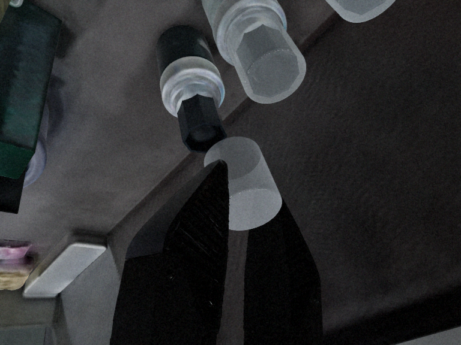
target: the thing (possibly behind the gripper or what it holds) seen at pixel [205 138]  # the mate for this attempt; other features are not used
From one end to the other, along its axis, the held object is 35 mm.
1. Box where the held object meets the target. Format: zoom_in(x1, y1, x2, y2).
zoom_in(130, 80, 300, 250)
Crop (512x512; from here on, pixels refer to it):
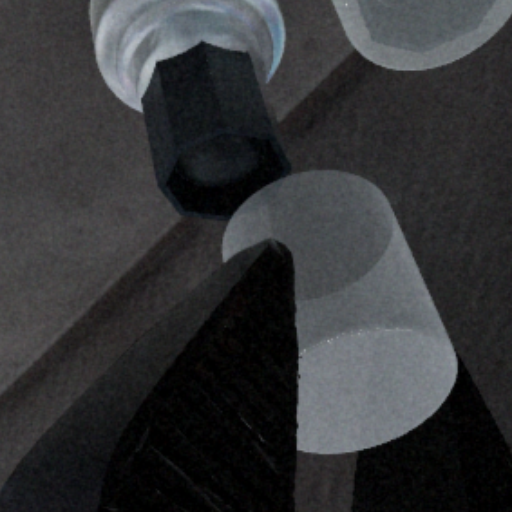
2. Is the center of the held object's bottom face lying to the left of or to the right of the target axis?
right
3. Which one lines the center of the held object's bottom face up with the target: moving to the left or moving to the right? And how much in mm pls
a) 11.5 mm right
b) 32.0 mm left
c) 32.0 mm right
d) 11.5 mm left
d
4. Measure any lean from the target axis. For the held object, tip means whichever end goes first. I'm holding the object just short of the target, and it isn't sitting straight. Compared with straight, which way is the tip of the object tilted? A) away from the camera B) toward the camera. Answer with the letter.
A
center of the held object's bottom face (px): (309, 240)
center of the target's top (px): (225, 176)
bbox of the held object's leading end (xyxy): [221, 170, 392, 301]
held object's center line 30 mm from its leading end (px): (351, 369)
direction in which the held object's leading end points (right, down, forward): [-0.21, -0.70, 0.68]
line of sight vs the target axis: 47.3°
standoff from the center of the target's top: 19.3 mm
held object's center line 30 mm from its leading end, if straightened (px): (354, 383)
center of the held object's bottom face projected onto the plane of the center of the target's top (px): (284, 163)
